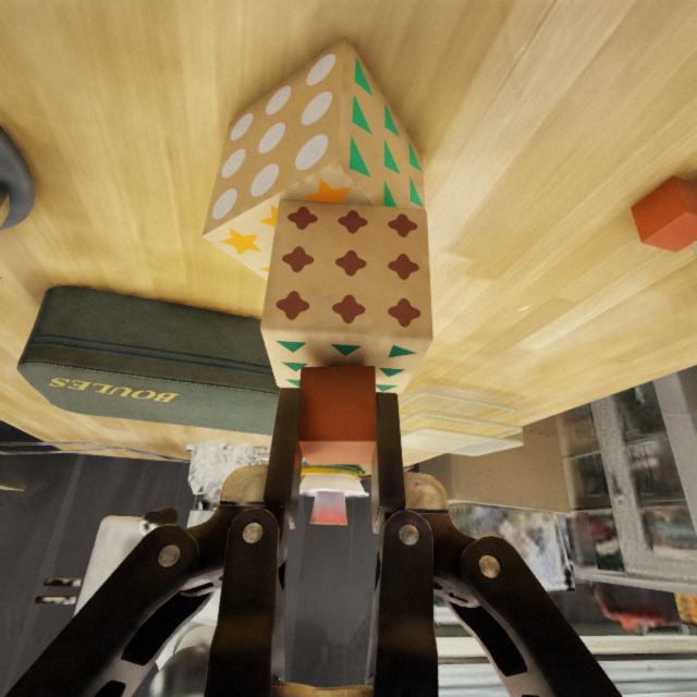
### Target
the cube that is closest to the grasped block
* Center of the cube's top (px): (343, 368)
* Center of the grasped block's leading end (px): (341, 383)
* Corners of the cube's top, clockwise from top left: (259, 330), (434, 342), (402, 395), (276, 388)
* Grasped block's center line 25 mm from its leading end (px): (338, 452)
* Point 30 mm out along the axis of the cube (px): (338, 452)
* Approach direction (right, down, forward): [0.04, -0.91, 0.42]
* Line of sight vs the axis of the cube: 68 deg
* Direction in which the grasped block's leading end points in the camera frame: [0.02, -0.86, 0.51]
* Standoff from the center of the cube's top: 6.0 mm
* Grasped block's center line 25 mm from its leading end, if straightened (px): (337, 454)
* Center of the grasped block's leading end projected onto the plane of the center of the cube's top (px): (342, 367)

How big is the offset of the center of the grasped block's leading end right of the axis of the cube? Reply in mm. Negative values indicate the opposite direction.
-0.4

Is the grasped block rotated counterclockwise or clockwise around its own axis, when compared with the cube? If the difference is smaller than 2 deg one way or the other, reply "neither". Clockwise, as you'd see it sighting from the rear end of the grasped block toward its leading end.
Counterclockwise

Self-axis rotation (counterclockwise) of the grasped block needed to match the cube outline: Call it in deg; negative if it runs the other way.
-8

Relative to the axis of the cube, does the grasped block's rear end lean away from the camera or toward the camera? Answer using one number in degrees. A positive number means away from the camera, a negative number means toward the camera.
-6

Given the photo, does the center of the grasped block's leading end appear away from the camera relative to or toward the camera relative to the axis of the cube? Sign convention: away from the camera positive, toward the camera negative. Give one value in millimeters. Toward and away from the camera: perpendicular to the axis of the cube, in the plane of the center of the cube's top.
-1.4

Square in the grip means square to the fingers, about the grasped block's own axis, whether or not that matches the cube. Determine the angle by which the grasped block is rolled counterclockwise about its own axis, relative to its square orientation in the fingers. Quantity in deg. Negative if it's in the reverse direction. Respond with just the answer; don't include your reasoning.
6

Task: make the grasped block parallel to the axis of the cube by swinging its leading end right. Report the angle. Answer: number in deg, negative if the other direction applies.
1
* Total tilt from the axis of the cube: 6 deg
